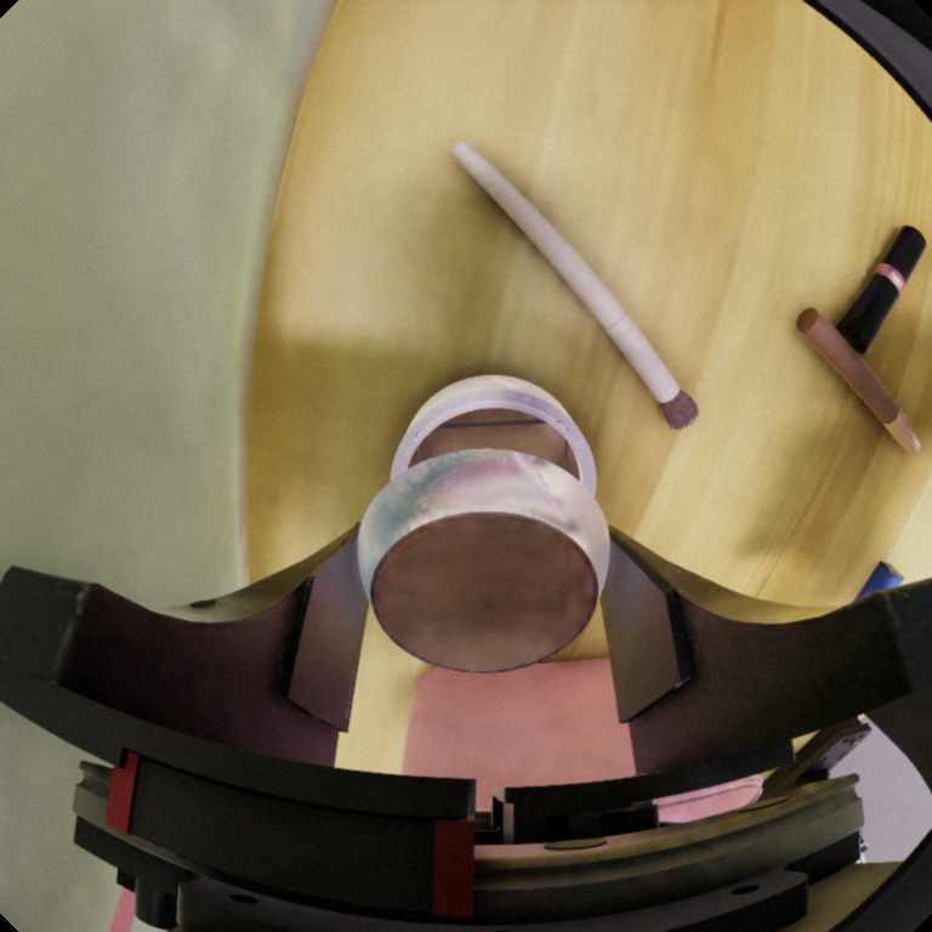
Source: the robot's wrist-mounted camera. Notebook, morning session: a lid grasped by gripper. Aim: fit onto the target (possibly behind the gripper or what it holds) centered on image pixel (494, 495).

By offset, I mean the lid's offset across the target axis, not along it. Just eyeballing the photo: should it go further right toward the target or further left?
It should go further right.
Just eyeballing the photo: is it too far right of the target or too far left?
It's too far left.
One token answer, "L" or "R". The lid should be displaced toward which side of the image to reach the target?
R
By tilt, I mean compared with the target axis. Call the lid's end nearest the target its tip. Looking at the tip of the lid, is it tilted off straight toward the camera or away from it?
Toward
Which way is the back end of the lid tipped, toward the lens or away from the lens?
Away from the lens
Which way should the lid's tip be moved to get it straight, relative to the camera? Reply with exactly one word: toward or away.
away
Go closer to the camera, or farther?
Closer.
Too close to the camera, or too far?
Too far.
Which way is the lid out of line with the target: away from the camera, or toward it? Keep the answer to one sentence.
It is out of line away from the camera.
